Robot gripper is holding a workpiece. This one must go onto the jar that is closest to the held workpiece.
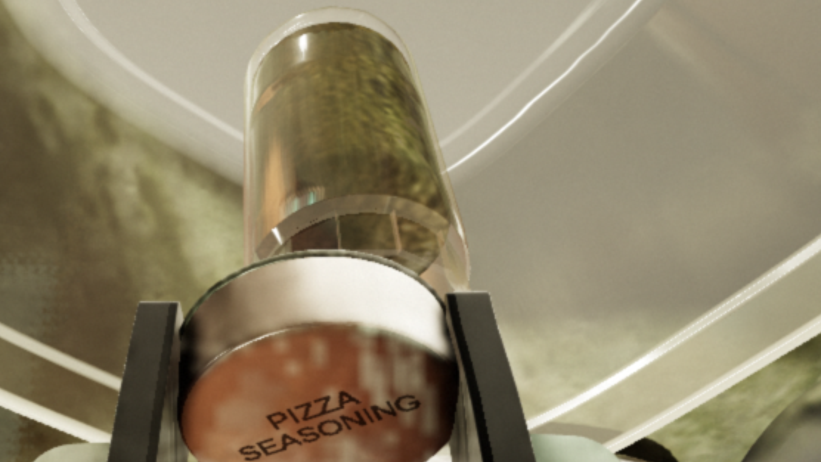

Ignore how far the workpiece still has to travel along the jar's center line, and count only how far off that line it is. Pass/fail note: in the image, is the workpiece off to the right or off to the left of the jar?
Off to the left

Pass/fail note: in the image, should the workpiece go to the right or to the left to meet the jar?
To the right

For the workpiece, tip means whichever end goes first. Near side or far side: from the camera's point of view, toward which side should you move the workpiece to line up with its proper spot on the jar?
Far side

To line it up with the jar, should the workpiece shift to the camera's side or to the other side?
the other side
